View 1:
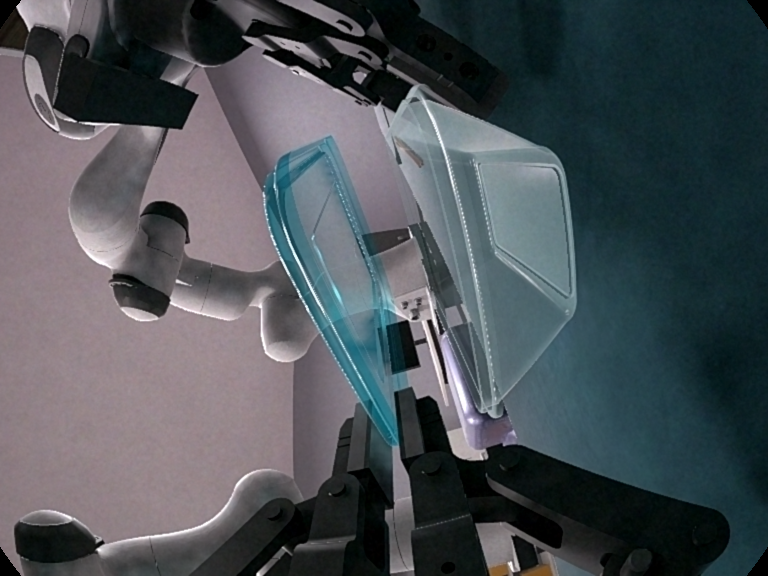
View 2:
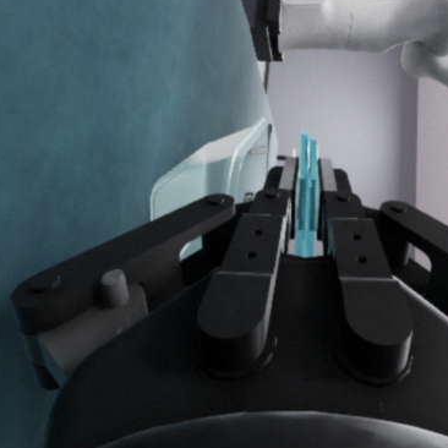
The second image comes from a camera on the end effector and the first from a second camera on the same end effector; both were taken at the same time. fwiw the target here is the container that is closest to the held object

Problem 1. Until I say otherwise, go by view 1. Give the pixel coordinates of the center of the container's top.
(423, 239)

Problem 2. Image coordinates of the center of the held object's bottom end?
(367, 264)

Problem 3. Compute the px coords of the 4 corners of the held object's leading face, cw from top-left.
(267, 160), (333, 133), (392, 290), (425, 475)

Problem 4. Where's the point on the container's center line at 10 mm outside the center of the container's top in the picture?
(403, 245)

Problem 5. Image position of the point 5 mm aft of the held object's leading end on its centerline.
(357, 268)

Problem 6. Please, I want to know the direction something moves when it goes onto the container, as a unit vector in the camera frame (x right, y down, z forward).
[0.96, -0.28, -0.07]

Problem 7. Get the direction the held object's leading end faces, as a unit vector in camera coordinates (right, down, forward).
[0.95, -0.31, -0.10]

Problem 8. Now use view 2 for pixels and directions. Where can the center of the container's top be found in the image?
(255, 212)

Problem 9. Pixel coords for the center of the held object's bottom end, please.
(296, 214)

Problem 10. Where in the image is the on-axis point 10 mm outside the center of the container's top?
(269, 213)

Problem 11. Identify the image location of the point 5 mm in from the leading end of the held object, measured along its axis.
(303, 214)

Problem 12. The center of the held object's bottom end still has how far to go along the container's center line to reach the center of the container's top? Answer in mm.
28.0 mm

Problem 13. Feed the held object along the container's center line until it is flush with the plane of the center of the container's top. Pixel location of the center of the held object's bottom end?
(254, 211)

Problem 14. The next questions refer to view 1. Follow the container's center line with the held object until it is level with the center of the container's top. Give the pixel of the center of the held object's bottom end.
(426, 247)

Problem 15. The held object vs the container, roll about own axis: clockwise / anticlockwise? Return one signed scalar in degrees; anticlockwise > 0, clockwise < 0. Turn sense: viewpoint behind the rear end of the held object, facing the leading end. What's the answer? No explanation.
-7.9

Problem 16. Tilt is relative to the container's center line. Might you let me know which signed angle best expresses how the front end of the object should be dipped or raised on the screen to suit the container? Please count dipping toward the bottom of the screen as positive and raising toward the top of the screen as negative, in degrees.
+1.8°

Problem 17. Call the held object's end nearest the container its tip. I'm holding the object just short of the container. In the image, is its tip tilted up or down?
Up

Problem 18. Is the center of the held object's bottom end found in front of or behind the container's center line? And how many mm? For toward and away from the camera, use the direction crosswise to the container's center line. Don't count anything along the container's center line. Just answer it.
In front, 3.4 mm

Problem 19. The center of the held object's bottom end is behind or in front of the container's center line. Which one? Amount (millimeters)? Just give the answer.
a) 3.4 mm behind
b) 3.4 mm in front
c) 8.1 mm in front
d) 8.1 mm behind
b

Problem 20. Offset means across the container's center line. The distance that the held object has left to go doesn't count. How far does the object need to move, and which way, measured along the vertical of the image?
3.9 mm toward the top

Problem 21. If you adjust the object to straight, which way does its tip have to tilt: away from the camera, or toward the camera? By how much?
Away from the camera, 1.5 degrees

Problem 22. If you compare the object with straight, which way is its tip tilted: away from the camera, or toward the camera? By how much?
Toward the camera, 1.5 degrees

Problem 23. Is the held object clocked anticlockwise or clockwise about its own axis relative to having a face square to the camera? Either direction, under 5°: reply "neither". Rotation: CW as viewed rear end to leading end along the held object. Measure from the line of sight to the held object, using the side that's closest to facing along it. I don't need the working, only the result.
Clockwise
